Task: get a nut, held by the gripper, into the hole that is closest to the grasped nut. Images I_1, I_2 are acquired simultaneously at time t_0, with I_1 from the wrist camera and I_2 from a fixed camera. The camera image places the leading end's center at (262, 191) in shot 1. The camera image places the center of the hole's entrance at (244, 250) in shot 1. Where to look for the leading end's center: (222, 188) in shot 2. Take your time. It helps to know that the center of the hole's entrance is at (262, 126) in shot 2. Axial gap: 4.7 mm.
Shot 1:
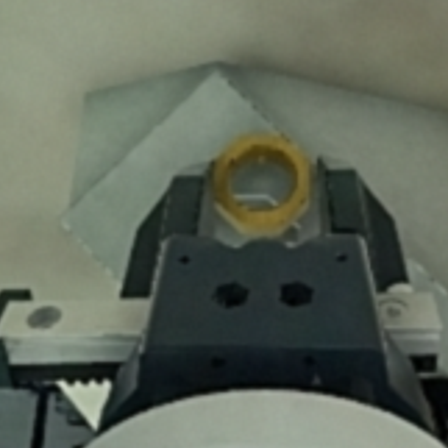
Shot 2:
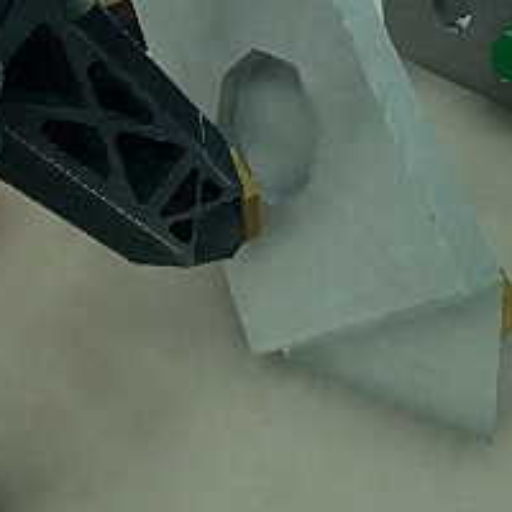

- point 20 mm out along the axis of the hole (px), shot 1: (243, 245)
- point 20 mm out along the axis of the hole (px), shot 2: (189, 137)
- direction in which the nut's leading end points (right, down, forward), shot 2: [0.77, -0.32, 0.55]
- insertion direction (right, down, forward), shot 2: [0.78, -0.09, 0.62]
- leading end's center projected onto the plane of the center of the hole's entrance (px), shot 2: (237, 185)
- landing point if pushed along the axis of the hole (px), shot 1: (261, 193)

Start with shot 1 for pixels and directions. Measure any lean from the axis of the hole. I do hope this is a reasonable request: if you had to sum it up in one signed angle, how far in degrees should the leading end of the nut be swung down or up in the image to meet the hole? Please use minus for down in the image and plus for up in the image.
+14.0°

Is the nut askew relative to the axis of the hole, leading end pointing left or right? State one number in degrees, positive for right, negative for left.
1.8

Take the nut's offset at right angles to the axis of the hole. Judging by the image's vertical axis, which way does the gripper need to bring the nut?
Down

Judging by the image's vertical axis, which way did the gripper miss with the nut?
Up

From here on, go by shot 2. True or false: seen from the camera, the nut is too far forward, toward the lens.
False

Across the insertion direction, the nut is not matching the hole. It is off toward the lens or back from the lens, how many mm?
Back from the lens, 12.7 mm.

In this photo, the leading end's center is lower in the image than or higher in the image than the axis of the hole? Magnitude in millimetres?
lower, 12.3 mm

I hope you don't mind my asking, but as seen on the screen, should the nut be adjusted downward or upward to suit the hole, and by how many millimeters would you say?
Upward, 12.3 mm
